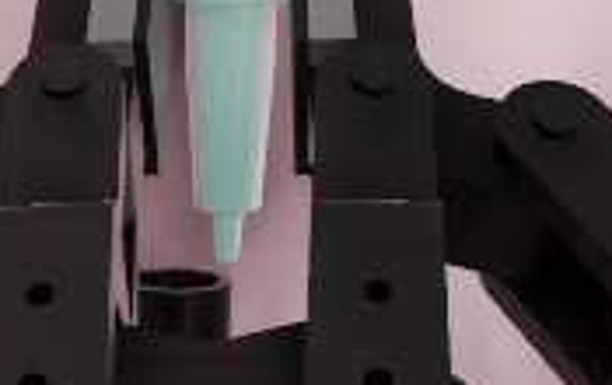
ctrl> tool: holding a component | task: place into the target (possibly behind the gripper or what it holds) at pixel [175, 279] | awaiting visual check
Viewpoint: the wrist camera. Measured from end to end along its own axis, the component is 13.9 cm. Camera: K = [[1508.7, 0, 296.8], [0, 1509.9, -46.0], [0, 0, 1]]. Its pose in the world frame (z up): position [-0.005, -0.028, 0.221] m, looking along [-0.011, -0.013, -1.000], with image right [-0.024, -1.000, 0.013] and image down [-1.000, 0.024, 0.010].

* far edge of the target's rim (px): (176, 269)
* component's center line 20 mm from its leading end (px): (229, 119)
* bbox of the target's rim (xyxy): [132, 269, 219, 289]
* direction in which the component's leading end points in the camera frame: [-0.02, 0.99, 0.11]
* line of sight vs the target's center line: 77°
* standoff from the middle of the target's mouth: 4 mm
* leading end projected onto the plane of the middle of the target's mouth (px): (225, 288)
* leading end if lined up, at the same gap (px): (176, 253)
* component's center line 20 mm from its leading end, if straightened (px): (231, 117)
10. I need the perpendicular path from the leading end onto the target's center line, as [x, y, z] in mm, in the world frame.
[0.4, 7.2, -4.6]
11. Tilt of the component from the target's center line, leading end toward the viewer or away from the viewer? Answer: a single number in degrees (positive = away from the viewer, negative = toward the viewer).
6
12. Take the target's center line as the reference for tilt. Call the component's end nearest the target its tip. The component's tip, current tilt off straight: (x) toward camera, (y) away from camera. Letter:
y
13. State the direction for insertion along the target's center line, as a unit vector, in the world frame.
[-1.00, 0.06, 0.00]
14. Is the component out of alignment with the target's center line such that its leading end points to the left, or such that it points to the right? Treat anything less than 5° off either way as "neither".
neither
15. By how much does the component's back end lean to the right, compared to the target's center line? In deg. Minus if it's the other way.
-1
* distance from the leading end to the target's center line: 9 mm
